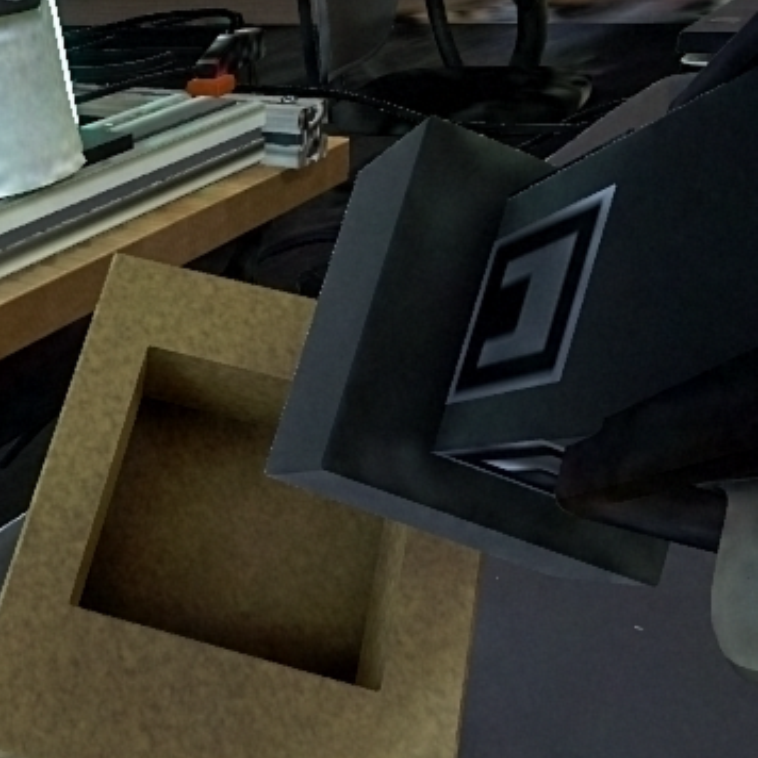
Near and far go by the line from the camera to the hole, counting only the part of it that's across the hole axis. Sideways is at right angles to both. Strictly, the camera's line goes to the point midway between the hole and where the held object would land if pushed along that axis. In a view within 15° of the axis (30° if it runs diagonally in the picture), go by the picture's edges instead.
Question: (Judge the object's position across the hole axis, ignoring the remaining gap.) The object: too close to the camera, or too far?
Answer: Too far

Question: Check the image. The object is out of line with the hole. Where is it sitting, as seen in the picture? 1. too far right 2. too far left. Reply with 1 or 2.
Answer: 1

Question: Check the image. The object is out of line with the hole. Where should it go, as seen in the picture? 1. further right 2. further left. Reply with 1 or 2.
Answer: 2

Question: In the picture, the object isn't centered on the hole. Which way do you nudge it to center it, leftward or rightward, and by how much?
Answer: Leftward, 15 mm

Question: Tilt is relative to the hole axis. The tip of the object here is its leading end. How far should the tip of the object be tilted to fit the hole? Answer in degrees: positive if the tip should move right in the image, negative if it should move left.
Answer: +19°

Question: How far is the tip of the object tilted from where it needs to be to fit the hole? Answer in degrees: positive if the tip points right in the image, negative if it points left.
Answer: -19°

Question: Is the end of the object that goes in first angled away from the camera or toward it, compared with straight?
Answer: away
